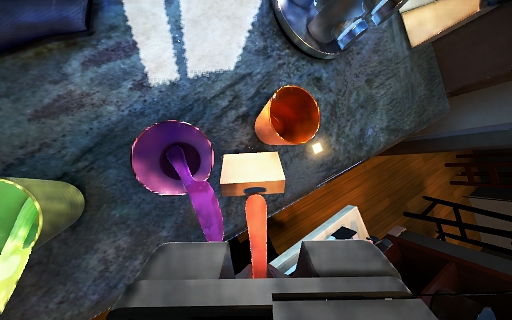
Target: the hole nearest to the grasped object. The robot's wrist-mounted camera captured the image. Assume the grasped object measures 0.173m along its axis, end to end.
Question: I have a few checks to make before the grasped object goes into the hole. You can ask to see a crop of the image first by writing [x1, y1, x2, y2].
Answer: [210, 160, 320, 270]
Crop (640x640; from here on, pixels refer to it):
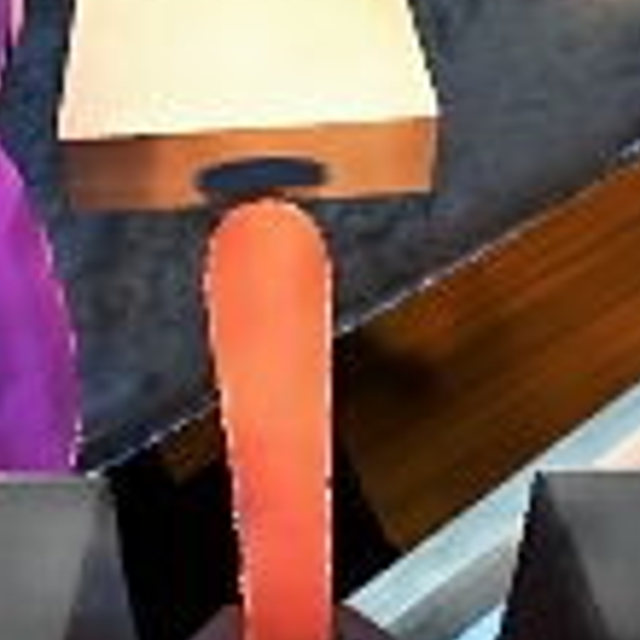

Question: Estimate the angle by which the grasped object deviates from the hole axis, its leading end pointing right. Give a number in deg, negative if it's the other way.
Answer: 0

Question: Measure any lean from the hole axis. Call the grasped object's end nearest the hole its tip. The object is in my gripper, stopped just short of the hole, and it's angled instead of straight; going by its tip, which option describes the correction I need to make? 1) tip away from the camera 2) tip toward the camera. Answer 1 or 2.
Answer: 1

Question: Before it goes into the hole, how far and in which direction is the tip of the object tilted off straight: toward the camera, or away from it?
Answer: 8° toward the camera

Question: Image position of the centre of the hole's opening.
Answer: [261, 174]

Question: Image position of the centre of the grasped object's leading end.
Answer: [265, 207]

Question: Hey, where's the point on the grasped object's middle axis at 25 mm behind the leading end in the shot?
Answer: [274, 327]

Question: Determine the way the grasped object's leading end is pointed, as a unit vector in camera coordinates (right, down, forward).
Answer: [-0.06, -0.69, 0.72]

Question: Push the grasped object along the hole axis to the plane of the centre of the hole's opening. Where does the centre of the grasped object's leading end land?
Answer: [262, 173]
